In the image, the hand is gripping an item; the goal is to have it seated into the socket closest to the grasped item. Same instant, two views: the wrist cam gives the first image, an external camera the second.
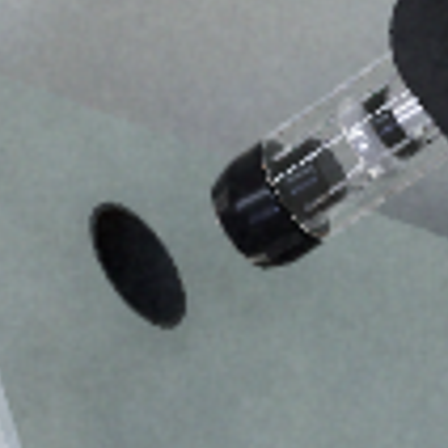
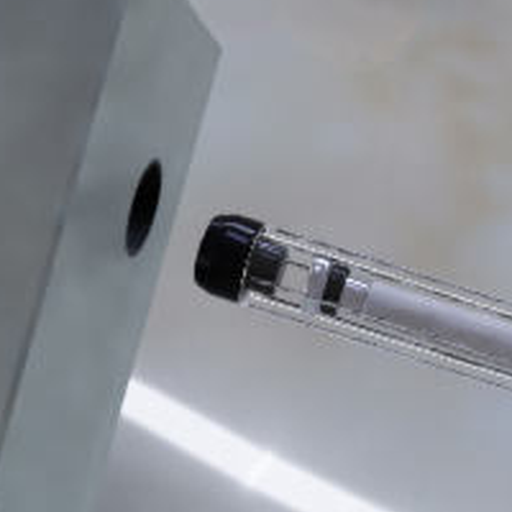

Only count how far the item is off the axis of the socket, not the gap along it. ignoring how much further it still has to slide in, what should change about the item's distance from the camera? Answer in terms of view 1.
make it closer
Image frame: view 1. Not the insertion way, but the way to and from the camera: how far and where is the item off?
1.5 mm too far from the camera
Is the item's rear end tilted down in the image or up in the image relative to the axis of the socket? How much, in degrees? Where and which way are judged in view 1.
2 degrees down
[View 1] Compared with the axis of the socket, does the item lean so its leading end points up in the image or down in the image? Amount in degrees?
2 degrees up
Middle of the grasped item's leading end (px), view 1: (240, 225)
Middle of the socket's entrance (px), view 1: (138, 264)
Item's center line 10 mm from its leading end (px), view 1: (352, 150)
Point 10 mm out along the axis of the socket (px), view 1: (246, 186)
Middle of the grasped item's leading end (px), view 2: (205, 248)
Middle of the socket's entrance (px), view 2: (144, 208)
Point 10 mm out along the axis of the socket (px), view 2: (238, 234)
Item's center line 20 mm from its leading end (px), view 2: (395, 309)
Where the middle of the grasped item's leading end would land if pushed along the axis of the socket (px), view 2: (135, 229)
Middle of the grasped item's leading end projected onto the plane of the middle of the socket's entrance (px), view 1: (162, 282)
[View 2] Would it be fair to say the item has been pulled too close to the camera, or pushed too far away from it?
pulled
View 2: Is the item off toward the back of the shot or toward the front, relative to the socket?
Toward the front
